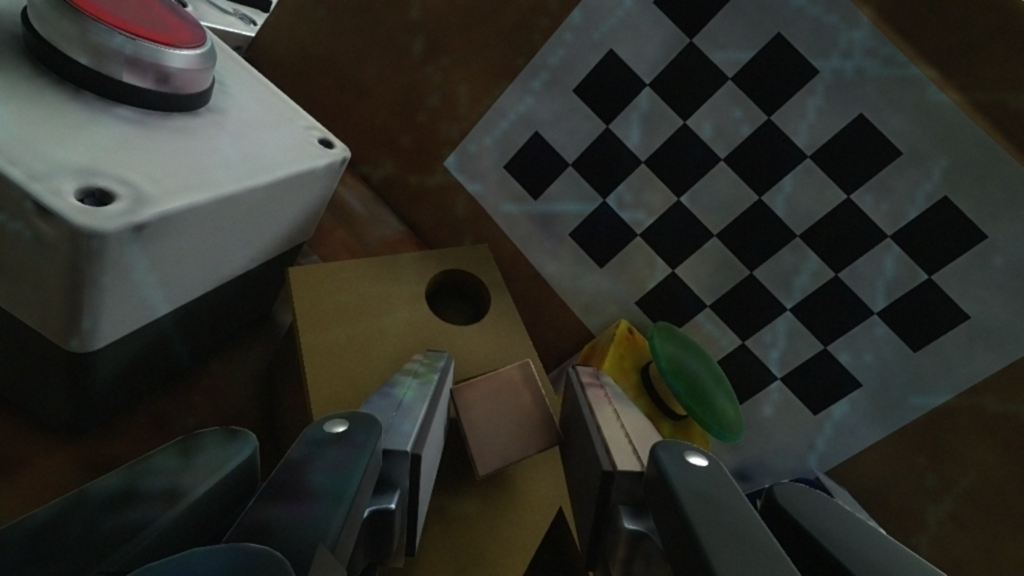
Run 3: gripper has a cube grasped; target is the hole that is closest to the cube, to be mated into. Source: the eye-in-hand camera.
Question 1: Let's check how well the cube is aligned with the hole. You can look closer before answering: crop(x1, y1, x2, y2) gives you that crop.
crop(370, 300, 610, 540)
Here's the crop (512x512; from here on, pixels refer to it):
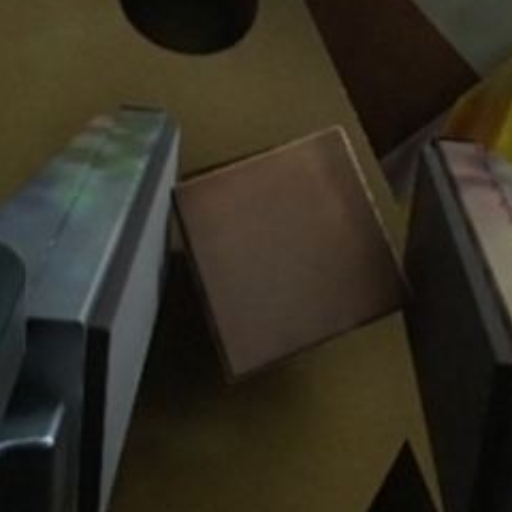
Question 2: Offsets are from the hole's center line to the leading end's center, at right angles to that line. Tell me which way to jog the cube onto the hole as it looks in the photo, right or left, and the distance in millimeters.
Right, 1.5 millimeters
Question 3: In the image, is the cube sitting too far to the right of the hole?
No
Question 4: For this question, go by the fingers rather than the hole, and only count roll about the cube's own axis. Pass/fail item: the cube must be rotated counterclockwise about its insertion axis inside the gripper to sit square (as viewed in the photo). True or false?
False
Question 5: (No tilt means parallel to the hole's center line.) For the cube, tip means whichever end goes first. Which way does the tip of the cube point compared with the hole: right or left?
Right
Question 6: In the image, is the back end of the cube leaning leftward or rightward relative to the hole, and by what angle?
Leftward, 13°
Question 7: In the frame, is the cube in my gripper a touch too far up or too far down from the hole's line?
down
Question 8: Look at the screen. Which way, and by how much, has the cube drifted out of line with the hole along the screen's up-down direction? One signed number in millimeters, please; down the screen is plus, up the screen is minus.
+6.3 mm
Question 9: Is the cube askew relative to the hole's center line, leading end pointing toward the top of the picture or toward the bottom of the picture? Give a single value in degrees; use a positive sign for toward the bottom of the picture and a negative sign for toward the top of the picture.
-8
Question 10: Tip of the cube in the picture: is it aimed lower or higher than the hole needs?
higher
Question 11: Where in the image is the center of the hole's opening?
(281, 228)
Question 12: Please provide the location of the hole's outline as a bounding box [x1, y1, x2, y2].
[177, 133, 383, 342]
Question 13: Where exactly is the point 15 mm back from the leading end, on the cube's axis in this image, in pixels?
(286, 250)
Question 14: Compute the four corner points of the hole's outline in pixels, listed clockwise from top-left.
(177, 175), (320, 133), (383, 281), (234, 342)
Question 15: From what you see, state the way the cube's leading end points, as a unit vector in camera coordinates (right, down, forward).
[-0.09, 0.45, 0.89]
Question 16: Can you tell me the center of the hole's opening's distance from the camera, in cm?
11.2 cm
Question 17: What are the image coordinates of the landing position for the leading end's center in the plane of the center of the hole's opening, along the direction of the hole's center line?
(269, 277)
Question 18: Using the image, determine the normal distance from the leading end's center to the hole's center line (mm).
6.5 mm
